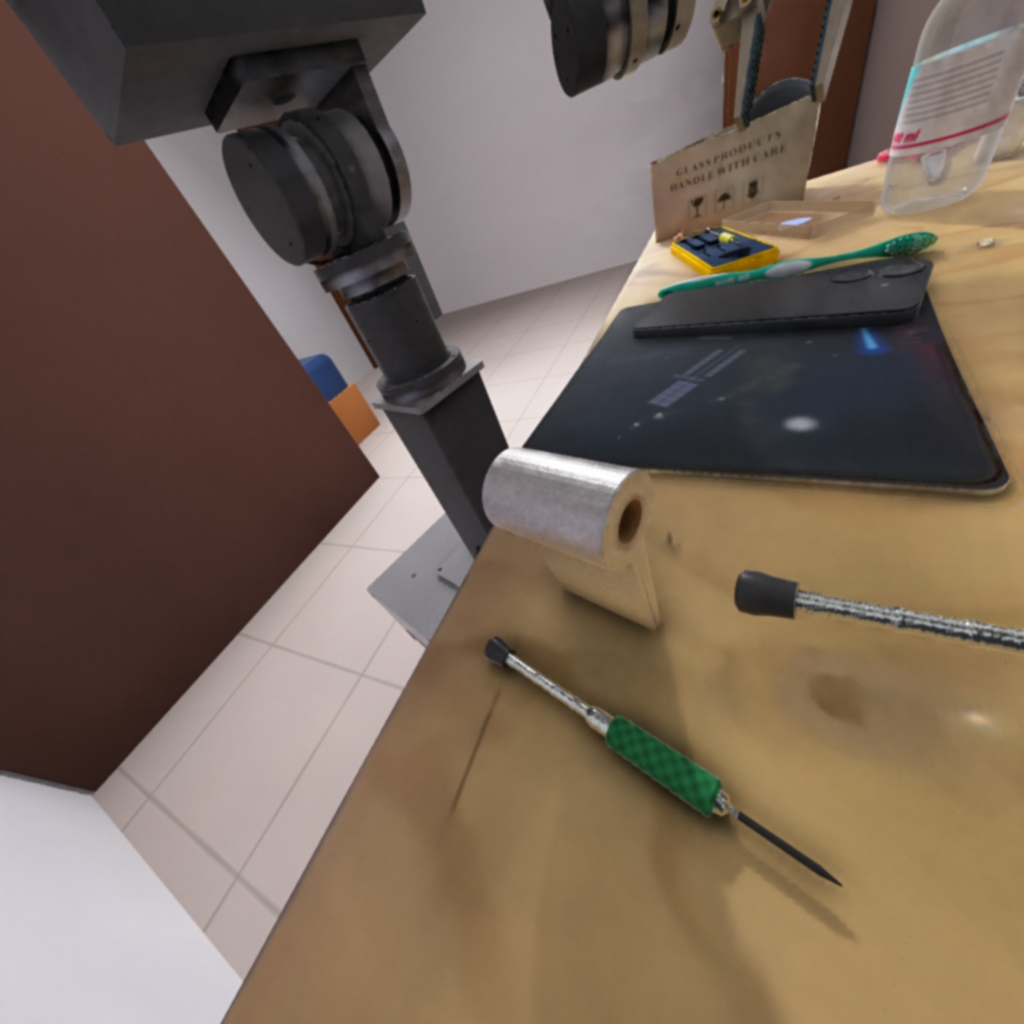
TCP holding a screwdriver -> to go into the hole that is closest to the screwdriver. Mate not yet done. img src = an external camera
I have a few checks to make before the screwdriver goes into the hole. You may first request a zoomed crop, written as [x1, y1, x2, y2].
[544, 330, 1024, 810]
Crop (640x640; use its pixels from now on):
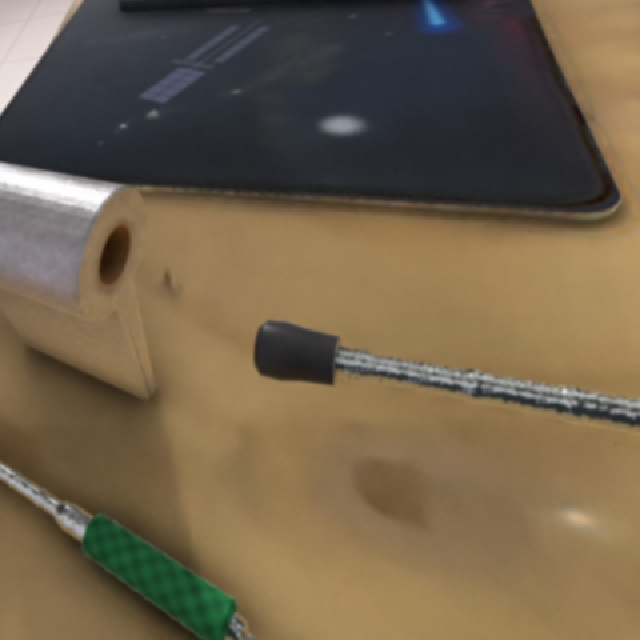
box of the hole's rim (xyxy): [99, 225, 130, 285]
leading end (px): (260, 347)
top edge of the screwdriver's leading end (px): (263, 318)
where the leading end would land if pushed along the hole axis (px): (105, 294)

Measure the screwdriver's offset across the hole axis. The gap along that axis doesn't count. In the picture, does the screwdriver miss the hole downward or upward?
It misses downward in the picture.

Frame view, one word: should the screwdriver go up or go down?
up

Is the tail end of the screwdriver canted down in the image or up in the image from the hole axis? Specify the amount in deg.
up, 10.0°

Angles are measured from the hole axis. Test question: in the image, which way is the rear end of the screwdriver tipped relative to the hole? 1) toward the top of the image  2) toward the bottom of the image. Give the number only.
1

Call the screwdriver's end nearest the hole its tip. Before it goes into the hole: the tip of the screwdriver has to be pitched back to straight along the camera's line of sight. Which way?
Toward the lens

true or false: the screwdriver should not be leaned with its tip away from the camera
true

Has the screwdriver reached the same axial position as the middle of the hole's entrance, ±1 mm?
no
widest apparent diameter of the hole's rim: 63 px
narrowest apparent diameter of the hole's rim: 26 px
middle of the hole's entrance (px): (115, 255)
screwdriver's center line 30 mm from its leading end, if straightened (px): (532, 440)
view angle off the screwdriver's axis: 78.0°
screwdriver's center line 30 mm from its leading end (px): (544, 399)
